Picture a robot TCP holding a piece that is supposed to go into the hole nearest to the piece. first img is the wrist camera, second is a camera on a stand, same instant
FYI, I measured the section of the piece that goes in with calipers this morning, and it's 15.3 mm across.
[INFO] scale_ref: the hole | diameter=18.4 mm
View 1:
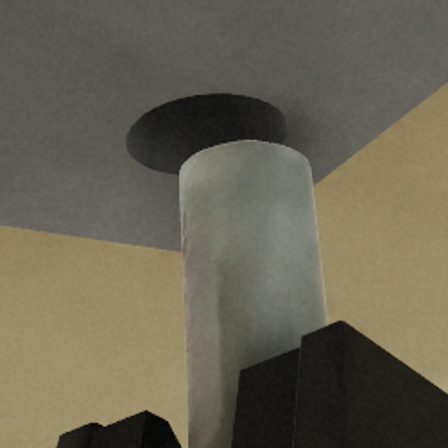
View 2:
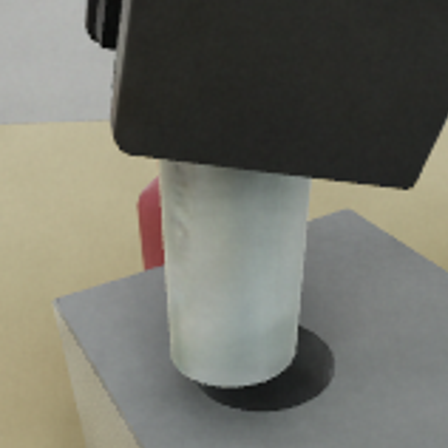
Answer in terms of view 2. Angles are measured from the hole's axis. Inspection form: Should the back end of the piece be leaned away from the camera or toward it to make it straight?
The back end should be leaned 3° toward the camera.

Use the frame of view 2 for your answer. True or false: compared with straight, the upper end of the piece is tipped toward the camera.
False

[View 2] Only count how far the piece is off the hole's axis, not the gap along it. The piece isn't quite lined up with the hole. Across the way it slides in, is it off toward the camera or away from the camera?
toward

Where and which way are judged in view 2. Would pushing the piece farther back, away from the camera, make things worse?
No

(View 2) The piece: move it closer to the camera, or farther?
Farther

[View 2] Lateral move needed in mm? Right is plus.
3.5 mm

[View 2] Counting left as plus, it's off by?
3.5 mm

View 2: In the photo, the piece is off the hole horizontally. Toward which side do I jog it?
The right side
